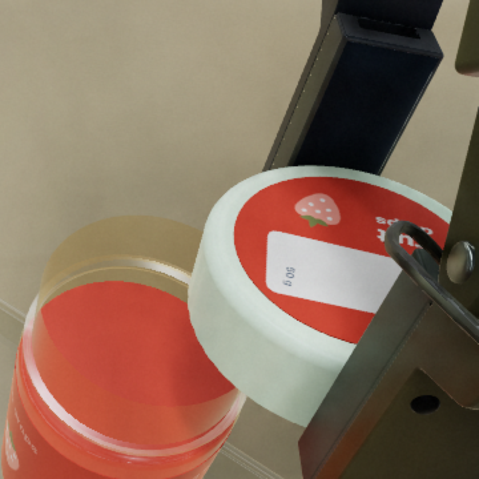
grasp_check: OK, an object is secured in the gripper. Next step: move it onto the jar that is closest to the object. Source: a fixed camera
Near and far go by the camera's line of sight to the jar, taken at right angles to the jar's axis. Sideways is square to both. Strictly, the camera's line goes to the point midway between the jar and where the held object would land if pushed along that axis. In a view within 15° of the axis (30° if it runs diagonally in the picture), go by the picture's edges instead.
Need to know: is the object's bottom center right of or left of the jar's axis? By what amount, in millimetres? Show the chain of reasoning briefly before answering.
Bottom at (329, 320), jar at (154, 301)
Gap along the axis ≈ 9.5 mm
Pushed straight on, it lands at (312, 346)
Its miss has a component of 160.6 px right
Scale that way ≈ 5.06 px/mm
Offset = 160.6 / 5.06 = 31.7 mm
Answer: 31.7 mm right
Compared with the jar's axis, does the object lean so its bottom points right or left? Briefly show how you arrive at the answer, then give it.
Bottom at (329, 320)
10 mm back along its center line: (345, 284)
If it were straight, that would be at (350, 289)
The difference has a component of 6.6 px left
At about 5.7 px/mm, that's 6.6 / 5.7 = 1.2 mm
Its top leans asin(1.2 / 10) = 7° that way, so its bottom points right
Answer: right
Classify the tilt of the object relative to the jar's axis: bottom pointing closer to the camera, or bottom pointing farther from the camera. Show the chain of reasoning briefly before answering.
Bottom at (329, 320)
10 mm back along its center line: (345, 284)
If it were straight, that would be at (350, 289)
The difference has a component of 3.5 px farther from the camera
At about 3.89 px/mm, that's 3.5 / 3.89 = 0.9 mm
Its top leans asin(0.9 / 10) = 5° that way, so its bottom points closer to the camera
Answer: closer
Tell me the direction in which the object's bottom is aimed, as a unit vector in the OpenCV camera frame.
[-0.07, 0.74, 0.67]
